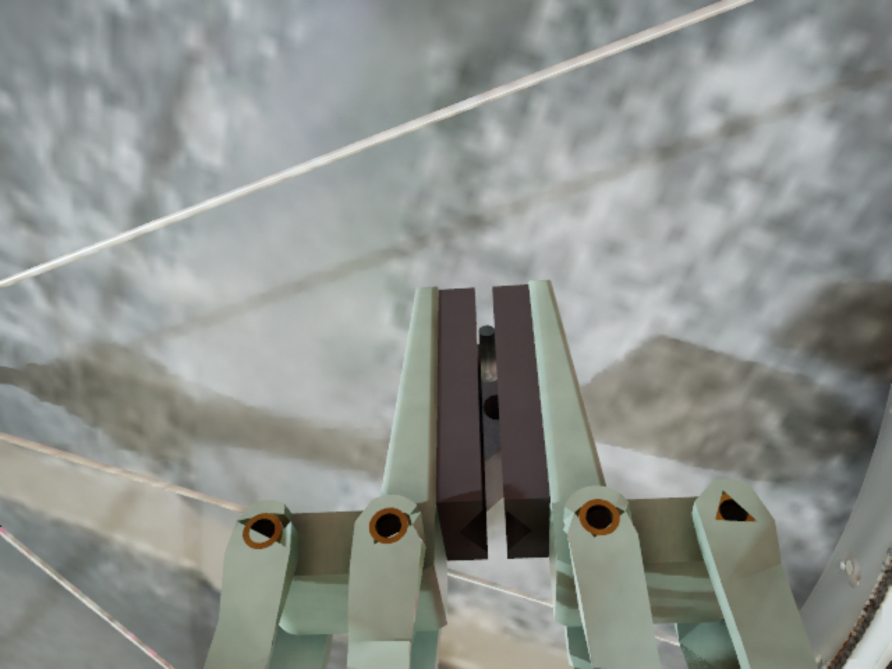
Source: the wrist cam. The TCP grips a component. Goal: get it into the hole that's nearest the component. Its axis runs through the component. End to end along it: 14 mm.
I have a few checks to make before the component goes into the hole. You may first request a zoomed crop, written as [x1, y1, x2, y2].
[410, 280, 550, 420]
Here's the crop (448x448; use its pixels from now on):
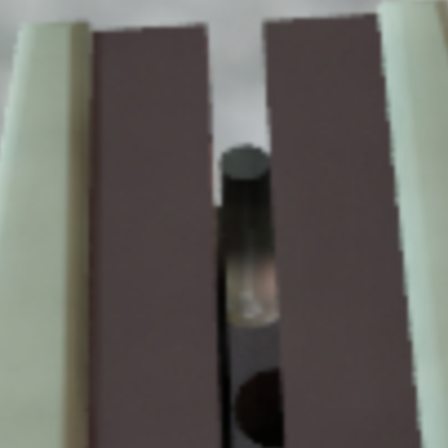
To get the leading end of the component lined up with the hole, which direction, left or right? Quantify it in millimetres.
2 mm right
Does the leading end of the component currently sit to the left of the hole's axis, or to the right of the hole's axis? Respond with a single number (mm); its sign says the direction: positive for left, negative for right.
2
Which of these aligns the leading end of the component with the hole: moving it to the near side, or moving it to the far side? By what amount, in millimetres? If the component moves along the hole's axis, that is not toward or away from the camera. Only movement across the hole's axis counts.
2 mm to the near side
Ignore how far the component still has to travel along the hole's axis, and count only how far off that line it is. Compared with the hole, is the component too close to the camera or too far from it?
Too far
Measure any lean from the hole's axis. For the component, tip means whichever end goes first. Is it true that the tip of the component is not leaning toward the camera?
No
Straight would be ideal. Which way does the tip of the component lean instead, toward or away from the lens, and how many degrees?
Toward the lens, 12°
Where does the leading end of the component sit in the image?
[252, 303]
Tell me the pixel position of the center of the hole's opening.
[280, 408]
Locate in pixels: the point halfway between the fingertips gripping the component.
[243, 158]
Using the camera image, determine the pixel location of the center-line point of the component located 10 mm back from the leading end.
[246, 200]
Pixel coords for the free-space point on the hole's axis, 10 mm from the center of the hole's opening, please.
[278, 336]
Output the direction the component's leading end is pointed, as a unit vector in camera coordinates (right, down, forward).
[0.08, 0.74, 0.67]
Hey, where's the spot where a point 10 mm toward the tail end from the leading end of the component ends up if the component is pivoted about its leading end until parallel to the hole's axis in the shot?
[248, 223]
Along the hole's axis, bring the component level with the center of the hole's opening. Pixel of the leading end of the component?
[255, 382]
